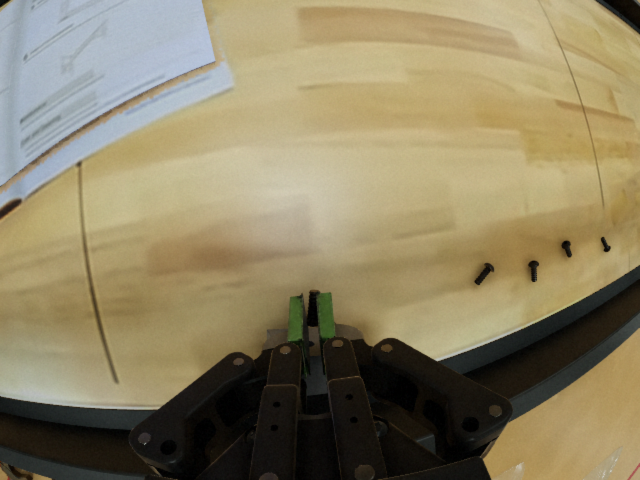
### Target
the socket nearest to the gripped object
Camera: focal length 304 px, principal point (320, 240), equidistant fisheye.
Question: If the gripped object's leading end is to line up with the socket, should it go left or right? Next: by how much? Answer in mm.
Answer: 4.2 mm left
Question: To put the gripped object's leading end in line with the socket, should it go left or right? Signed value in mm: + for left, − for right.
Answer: +4.2
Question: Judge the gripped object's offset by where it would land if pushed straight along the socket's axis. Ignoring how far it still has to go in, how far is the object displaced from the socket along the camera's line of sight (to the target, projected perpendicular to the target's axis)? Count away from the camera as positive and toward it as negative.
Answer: -7.4 mm
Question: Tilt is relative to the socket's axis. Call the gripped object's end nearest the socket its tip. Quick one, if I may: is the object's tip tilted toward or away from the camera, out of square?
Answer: Away
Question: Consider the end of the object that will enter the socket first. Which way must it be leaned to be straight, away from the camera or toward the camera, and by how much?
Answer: Toward the camera, 7°
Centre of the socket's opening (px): (303, 343)
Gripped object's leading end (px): (312, 325)
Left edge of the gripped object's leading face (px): (303, 324)
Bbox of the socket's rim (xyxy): [292, 340, 314, 347]
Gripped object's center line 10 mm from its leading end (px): (313, 307)
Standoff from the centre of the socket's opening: 13.6 mm
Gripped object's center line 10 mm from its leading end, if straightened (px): (312, 307)
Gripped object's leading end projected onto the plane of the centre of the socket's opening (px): (310, 348)
